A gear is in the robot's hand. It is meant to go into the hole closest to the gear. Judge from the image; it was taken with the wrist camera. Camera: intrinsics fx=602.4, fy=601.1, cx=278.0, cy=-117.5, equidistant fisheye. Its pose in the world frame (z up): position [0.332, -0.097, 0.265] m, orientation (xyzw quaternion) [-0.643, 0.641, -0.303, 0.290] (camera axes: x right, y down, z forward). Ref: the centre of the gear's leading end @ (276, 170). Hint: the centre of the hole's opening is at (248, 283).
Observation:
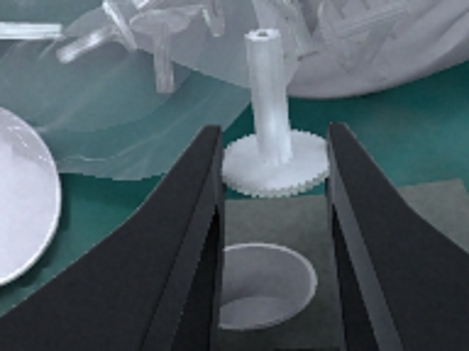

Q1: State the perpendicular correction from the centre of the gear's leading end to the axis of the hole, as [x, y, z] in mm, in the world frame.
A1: [-0.7, 8.2, -0.5]
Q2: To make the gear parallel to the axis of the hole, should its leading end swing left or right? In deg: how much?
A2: 0 degrees
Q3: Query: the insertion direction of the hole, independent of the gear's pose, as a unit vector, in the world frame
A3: [-0.58, -0.10, -0.81]
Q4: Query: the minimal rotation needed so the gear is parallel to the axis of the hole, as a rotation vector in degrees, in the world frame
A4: [0, 1, 0]
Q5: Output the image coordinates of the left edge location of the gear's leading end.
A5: (219, 176)
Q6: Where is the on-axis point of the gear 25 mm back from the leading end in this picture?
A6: (264, 47)
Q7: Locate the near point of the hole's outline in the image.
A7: (252, 325)
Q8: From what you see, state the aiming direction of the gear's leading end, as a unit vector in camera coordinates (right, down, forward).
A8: [0.08, 0.99, 0.11]
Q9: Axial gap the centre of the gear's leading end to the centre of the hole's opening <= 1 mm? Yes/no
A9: no
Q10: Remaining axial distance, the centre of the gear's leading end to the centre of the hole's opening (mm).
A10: 28.2 mm
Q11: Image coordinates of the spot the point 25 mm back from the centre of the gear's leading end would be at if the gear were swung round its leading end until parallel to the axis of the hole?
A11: (263, 46)
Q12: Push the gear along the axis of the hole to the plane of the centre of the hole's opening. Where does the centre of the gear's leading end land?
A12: (289, 279)
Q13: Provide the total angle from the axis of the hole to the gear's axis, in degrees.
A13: 1 degree
